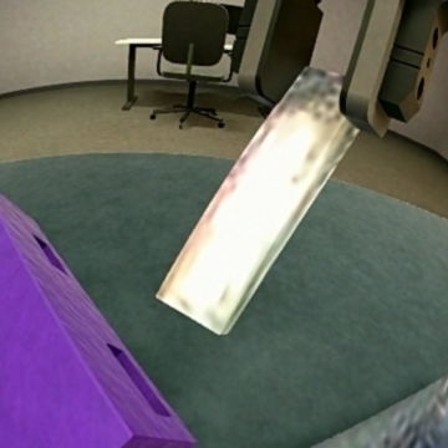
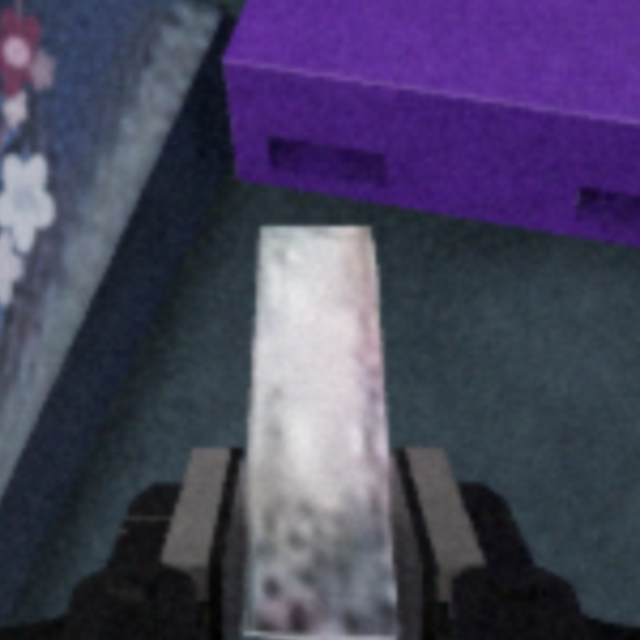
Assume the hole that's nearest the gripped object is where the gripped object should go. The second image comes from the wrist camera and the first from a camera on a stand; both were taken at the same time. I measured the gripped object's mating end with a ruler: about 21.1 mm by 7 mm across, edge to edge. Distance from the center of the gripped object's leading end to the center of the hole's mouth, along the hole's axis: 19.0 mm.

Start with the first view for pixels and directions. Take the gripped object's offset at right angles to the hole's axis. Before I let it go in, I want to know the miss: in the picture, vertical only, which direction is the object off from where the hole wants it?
Up

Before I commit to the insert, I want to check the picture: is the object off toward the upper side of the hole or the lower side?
It's off toward the upper side in the picture.
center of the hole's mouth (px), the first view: x=137, y=379
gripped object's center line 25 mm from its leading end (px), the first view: x=245, y=227
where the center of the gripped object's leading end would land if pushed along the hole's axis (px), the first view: x=132, y=371
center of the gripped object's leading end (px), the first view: x=191, y=317

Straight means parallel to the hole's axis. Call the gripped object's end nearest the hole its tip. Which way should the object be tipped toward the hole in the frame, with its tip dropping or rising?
rising

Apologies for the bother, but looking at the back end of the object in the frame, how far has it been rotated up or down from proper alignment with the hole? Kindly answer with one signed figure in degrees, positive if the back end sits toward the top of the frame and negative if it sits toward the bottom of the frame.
+17.7°
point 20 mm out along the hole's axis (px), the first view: x=200, y=321
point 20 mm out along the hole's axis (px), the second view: x=302, y=243
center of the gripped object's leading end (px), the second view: x=316, y=241

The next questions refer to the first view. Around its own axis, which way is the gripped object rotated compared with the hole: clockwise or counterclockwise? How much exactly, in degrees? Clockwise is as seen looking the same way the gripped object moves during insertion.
0.7° counterclockwise
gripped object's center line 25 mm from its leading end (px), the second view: x=316, y=339
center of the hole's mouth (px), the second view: x=327, y=162
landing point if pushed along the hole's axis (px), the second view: x=339, y=164

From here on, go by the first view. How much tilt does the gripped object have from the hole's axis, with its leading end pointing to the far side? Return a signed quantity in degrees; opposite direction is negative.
+4.5

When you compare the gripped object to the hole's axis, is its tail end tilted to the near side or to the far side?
near side
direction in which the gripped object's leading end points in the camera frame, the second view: [0.01, -0.63, 0.78]

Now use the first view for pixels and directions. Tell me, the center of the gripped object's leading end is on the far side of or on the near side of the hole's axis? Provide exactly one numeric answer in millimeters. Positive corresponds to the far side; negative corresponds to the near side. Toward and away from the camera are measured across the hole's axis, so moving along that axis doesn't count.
+1.2

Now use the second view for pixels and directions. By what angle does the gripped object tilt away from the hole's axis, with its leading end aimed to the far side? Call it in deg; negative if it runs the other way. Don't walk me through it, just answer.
+15.0

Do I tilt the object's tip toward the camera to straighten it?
Yes.
